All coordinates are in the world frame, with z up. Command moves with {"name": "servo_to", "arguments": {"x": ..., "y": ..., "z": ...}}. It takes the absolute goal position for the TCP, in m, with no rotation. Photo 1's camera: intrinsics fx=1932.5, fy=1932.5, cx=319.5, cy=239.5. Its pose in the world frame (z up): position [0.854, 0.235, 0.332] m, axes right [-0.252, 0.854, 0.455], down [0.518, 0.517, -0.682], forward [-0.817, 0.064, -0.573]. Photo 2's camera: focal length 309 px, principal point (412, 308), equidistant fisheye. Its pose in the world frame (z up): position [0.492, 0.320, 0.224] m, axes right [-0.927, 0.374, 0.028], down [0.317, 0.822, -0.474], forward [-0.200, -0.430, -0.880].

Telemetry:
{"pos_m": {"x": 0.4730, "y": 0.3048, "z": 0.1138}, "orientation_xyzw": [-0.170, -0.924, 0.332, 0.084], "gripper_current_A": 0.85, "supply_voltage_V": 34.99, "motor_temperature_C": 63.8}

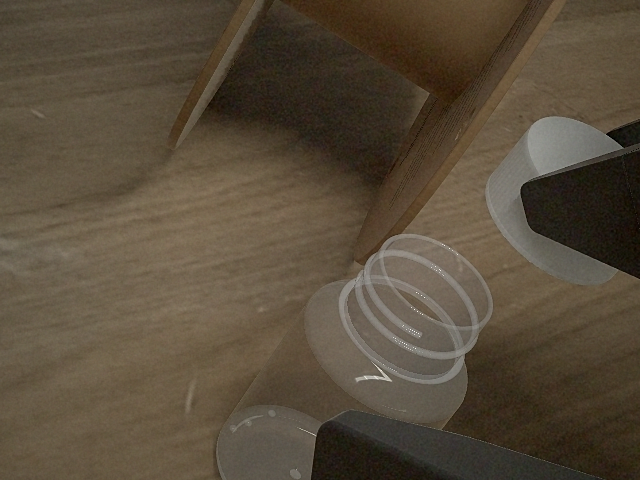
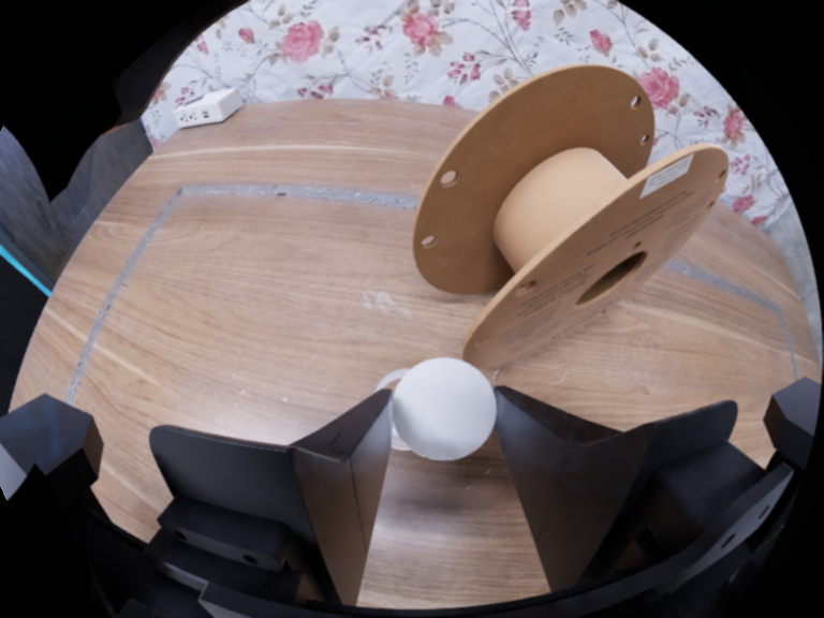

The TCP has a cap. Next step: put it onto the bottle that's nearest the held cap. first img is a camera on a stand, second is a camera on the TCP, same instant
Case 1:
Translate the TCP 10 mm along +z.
{"name": "servo_to", "arguments": {"x": 0.4730, "y": 0.3048, "z": 0.1238}}
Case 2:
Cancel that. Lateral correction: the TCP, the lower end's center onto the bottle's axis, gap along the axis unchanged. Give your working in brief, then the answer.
Now at {"x": 0.4730, "y": 0.3048, "z": 0.1138}
Move by {"x": 0.0079, "y": -0.0153, "z": 0.0000}
x: 0.4730 + 0.0079 = 0.4809
y: 0.3048 - 0.0153 = 0.2895
z: 0.1138 + 0.0000 = 0.1138
Answer: {"name": "servo_to", "arguments": {"x": 0.4809, "y": 0.2895, "z": 0.1138}}
